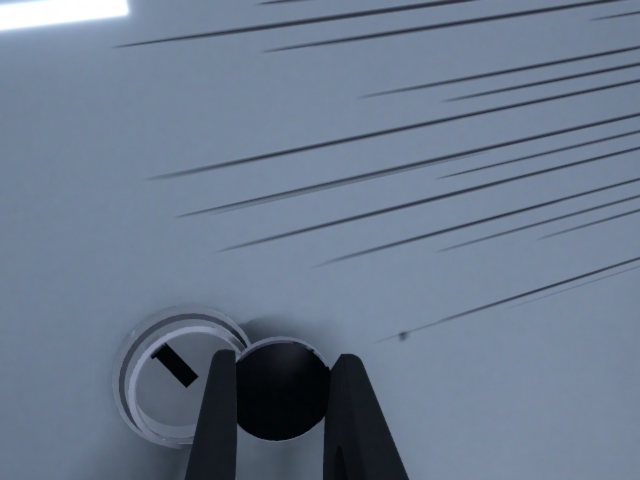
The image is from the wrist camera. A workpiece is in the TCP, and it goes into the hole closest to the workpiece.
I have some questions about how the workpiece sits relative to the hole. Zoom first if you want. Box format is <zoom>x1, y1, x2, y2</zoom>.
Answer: <zoom>80, 90, 470, 480</zoom>
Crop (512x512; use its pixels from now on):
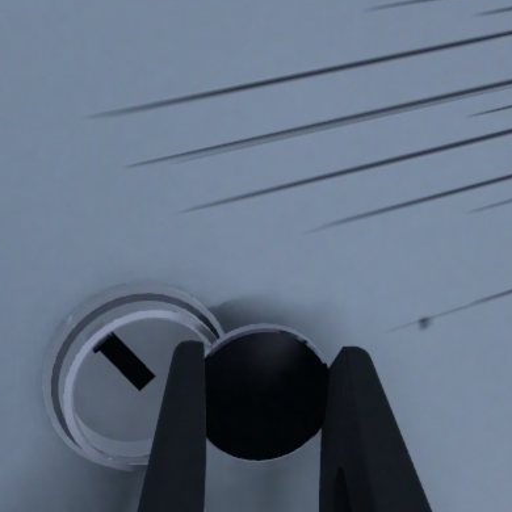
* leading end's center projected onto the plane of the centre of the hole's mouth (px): (231, 357)
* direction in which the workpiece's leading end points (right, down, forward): [-0.17, -0.21, 0.96]

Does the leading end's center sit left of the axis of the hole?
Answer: no

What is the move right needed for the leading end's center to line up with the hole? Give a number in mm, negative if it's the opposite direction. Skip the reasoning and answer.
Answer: -13.0
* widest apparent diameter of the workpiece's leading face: 141 px
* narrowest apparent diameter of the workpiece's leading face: 129 px

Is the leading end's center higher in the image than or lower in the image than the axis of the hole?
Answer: higher

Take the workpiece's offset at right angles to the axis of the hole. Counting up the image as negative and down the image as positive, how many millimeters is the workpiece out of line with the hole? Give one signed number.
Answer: -3.6 mm

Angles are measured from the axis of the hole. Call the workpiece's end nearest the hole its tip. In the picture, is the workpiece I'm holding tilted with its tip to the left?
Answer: No
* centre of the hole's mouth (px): (149, 391)
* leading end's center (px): (260, 387)
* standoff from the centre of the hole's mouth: 13.6 mm
